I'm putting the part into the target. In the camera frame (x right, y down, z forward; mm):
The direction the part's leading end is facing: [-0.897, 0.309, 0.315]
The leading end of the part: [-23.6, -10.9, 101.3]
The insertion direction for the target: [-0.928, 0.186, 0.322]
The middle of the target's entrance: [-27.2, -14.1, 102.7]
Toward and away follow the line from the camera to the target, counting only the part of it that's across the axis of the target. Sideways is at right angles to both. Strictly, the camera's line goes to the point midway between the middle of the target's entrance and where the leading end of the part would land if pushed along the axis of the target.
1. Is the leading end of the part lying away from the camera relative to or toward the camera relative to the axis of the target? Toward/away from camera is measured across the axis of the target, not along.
toward
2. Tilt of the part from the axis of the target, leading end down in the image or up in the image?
down
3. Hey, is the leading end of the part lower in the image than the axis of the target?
yes
